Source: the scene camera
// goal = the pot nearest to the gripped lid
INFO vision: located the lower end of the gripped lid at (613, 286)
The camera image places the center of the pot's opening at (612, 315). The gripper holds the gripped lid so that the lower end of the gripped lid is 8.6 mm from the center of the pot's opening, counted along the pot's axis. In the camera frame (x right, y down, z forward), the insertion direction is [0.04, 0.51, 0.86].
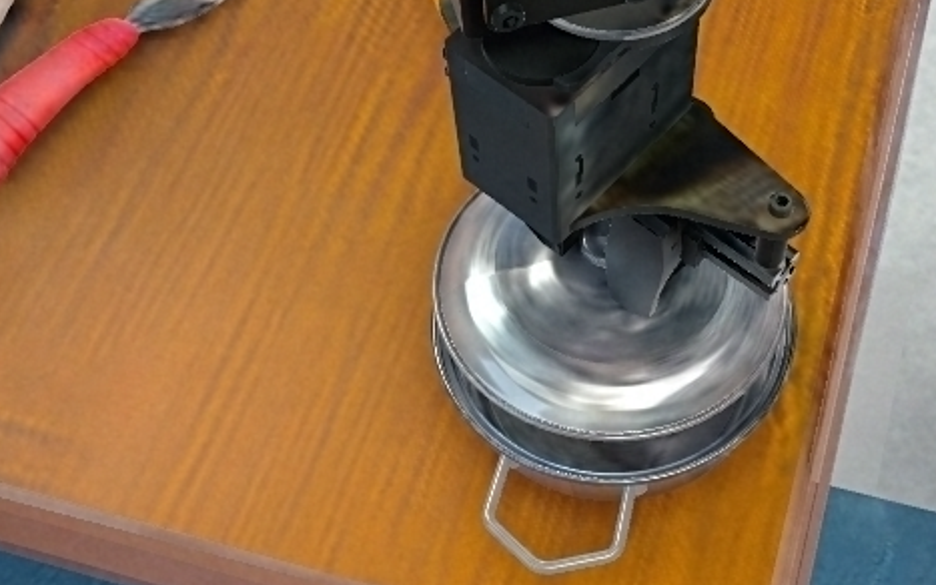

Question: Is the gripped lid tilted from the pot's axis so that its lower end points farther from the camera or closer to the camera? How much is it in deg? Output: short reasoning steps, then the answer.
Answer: If it were straight, the gripped lid would be seen about 31° from end-on
It's seen about 33° from end-on
Its rear end leans 33 - 31 = 2° farther from the camera, so its lower end points closer to the camera
So: 2° closer
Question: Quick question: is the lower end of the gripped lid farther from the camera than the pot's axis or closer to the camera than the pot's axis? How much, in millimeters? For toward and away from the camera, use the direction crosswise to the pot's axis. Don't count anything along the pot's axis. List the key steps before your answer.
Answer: Lower end at (613, 286), pot at (612, 315)
Gap along the axis ≈ 8.6 mm
Pushed straight in, it lands at (613, 302)
Its miss has a component of 13.0 px farther from the camera
Scale that way ≈ 3.14 px/mm
Offset = 13.0 / 3.14 = 4.1 mm
So: 4.1 mm farther
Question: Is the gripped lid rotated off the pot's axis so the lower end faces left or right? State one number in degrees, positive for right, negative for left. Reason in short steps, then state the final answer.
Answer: Lower end at (613, 286)
10 mm back along its center line: (614, 265)
If it were straight, that would be at (612, 267)
The difference has a component of 1.1 px right
At about 3.78 px/mm, that's 1.1 / 3.78 = 0.3 mm
Its rear end leans asin(0.3 / 10) = 2° that way, so its lower end points left
So: -2
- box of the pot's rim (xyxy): [437, 171, 789, 479]
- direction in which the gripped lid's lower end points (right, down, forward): [0.01, 0.54, 0.84]
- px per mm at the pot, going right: 3.6
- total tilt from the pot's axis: 3°
